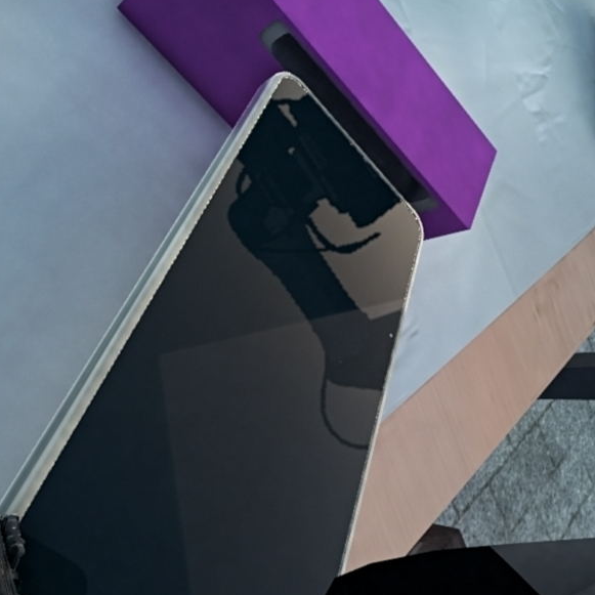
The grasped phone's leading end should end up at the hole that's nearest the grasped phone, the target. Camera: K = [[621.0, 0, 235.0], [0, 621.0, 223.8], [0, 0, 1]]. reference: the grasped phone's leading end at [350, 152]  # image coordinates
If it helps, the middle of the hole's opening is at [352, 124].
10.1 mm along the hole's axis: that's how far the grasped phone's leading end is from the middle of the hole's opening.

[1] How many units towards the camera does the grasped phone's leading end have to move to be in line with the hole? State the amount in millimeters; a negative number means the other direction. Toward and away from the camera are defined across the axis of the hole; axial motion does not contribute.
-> +2.2
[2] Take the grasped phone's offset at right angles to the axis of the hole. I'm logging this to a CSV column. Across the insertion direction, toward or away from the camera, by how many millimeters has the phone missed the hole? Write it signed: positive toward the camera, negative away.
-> -2.2
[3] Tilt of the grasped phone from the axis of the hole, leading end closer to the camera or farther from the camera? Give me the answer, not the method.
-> Farther
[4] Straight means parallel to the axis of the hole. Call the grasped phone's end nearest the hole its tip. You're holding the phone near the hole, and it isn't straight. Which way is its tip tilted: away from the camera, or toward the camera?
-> away
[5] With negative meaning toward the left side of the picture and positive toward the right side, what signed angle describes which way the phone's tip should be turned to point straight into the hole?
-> +4°
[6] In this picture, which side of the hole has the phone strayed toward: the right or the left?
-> It has strayed toward the right.
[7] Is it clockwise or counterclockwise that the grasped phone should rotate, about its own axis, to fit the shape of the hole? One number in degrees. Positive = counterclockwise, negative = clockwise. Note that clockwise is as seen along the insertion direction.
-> 0
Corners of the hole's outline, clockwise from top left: [266, 46], [288, 31], [431, 197], [406, 204]
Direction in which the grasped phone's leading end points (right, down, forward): [0.36, -0.67, 0.65]
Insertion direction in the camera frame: [0.45, -0.72, 0.53]
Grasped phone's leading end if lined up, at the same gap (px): [341, 143]
